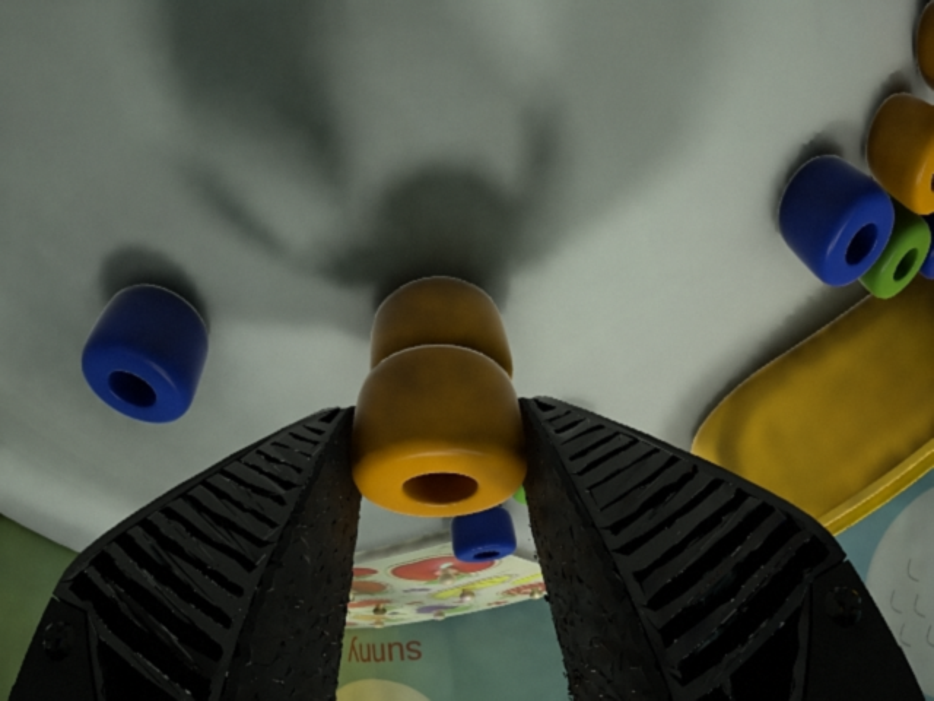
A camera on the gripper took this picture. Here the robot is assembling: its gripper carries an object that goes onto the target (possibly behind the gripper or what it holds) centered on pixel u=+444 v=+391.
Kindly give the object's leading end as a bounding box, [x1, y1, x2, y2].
[362, 339, 510, 431]

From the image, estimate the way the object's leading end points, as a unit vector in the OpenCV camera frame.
[-0.07, -0.73, 0.68]

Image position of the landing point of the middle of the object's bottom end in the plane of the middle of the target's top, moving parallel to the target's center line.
[435, 381]

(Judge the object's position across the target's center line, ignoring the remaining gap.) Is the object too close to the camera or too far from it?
Too close

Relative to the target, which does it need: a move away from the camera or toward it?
away

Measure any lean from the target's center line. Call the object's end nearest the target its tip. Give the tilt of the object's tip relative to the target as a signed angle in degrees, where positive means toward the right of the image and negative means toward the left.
+3°

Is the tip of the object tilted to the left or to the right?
The tip is tilted to the right.

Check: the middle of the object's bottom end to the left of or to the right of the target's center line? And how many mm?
left, 1 mm

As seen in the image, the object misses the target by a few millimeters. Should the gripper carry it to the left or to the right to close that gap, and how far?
To the right, 1 mm
